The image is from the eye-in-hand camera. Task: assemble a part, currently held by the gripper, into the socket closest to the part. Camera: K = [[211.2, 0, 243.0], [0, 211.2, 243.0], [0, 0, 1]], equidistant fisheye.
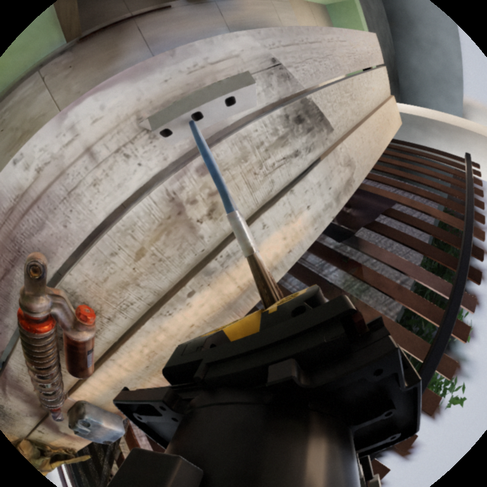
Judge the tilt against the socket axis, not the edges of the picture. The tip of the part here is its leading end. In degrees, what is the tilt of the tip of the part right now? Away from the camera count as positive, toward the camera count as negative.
+11.8°
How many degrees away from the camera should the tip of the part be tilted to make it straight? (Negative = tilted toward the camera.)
-11.8°
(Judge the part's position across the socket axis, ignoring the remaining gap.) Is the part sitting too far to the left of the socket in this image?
Yes
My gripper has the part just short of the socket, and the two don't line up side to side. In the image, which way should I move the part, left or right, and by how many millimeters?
Right, 7.2 mm
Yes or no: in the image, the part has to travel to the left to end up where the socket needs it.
No
